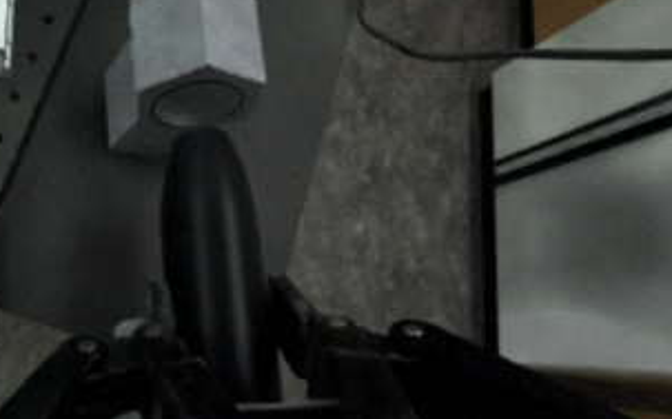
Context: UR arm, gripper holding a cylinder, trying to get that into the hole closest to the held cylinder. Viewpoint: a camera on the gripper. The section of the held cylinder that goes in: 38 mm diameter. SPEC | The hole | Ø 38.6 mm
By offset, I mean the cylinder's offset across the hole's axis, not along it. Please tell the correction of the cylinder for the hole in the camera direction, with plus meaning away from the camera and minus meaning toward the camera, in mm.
+15 mm
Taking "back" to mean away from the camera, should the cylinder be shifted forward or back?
back
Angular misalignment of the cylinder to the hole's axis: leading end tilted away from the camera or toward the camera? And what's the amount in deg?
5.8° away
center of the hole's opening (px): [196, 106]
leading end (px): [200, 140]
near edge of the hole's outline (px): [194, 84]
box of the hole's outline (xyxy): [155, 83, 239, 126]
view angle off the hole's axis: 62.2°
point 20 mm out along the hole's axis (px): [201, 147]
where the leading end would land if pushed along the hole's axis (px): [194, 89]
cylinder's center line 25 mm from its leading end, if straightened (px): [206, 197]
